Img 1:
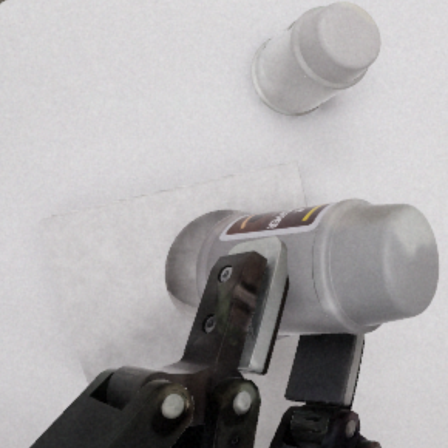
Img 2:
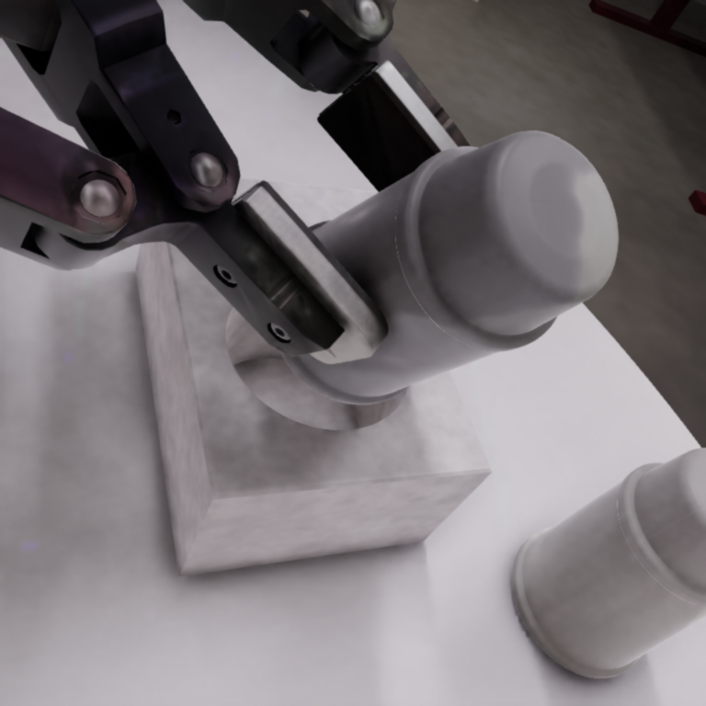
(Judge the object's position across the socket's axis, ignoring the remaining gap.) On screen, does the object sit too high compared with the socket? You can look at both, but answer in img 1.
Yes
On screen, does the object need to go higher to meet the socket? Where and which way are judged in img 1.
No
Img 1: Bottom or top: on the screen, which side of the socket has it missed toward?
top
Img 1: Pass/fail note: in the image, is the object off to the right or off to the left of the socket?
Off to the right
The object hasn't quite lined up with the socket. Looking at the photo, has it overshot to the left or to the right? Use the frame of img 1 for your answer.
It has overshot to the right.
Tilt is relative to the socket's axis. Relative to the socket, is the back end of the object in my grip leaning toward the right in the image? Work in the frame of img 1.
Yes
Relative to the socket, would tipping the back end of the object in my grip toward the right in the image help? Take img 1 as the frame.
No
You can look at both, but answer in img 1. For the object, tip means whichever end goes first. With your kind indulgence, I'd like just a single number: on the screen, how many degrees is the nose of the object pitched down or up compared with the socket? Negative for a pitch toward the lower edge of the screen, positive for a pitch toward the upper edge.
-9°
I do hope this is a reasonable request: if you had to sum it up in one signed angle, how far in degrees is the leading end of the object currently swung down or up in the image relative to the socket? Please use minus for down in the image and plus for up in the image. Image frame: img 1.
-9°
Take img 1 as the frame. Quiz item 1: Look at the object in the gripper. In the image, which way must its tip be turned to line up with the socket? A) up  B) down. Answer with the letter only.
A
